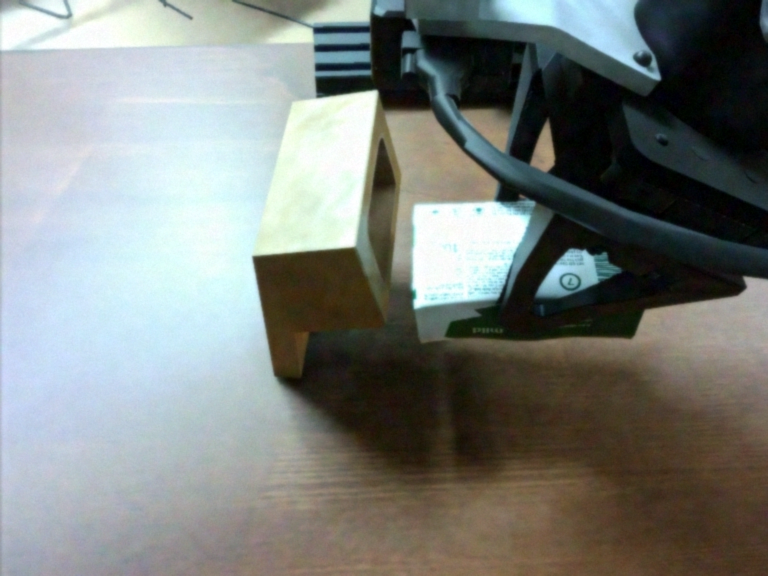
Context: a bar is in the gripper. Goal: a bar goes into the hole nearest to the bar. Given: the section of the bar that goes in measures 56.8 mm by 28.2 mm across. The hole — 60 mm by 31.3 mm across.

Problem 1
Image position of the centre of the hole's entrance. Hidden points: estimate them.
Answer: [382, 204]
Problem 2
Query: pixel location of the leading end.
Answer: [413, 268]
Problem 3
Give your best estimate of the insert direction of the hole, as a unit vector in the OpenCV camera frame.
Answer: [-0.97, 0.07, 0.23]
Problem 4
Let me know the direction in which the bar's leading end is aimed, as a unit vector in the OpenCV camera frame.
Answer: [-1.00, 0.02, 0.08]
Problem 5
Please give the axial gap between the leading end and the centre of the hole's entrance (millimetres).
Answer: 10.5 mm
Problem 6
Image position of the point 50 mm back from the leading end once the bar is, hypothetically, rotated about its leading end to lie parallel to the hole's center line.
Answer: [539, 258]
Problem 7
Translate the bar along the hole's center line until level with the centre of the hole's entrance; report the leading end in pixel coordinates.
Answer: [388, 270]
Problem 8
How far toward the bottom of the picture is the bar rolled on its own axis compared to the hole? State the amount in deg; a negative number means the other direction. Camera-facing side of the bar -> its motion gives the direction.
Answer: -1
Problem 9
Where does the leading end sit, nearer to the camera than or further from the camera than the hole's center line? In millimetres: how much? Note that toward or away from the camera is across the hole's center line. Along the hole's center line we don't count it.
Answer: further, 0.5 mm
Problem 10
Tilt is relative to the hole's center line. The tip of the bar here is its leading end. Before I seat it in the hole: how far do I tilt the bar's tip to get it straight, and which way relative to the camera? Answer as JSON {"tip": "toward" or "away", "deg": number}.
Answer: {"tip": "away", "deg": 9}
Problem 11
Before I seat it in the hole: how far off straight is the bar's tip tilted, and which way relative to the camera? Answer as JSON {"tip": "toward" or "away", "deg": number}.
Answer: {"tip": "toward", "deg": 9}
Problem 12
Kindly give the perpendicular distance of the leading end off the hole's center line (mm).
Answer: 27.1 mm
